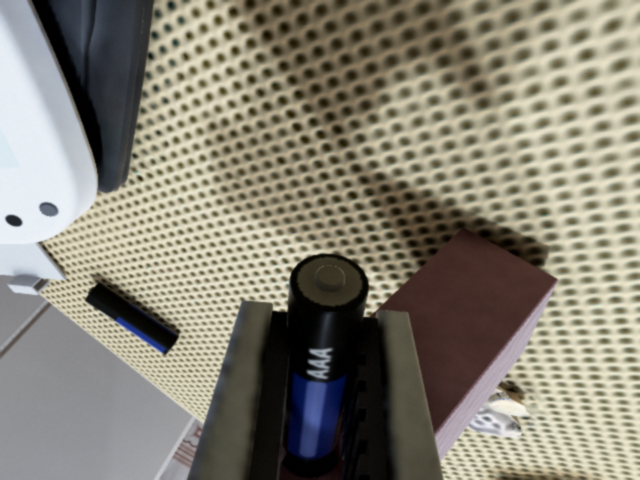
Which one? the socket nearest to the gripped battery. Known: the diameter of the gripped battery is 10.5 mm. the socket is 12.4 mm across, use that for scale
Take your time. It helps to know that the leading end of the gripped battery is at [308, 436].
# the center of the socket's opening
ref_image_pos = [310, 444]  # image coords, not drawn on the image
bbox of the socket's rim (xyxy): [277, 413, 343, 477]
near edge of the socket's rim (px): [310, 478]
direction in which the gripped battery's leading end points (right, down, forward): [-0.08, 0.72, 0.69]
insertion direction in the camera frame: [-0.01, 0.70, 0.71]
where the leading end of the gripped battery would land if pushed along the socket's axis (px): [308, 443]
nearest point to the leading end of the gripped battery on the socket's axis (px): [310, 437]

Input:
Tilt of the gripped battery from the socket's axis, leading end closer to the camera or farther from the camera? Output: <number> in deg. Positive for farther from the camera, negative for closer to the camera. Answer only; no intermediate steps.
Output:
-1.5

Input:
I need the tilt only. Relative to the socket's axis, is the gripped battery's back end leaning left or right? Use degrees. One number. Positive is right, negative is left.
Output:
+4.0

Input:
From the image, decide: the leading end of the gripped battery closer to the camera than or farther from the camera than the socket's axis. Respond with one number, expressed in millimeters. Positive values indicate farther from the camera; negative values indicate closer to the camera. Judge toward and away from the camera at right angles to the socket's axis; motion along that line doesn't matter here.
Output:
+0.1

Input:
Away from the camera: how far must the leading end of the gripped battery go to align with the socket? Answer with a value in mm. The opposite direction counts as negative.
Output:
-0.1
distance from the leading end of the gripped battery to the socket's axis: 0.3 mm
